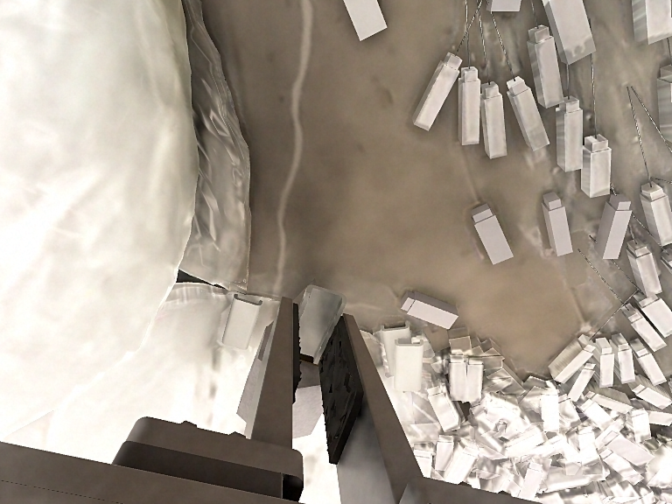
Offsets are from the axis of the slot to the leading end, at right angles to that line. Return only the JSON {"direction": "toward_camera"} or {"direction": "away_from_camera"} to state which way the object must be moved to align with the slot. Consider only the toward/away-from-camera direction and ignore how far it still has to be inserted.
{"direction": "away_from_camera"}
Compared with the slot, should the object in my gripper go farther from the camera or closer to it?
It should go farther from the camera.
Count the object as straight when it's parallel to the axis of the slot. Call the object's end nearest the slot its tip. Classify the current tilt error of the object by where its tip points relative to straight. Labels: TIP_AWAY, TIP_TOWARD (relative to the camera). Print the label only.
TIP_AWAY
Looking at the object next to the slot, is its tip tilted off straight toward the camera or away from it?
Its tip is tilted off away from the camera.
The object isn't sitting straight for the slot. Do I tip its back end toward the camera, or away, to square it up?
Away
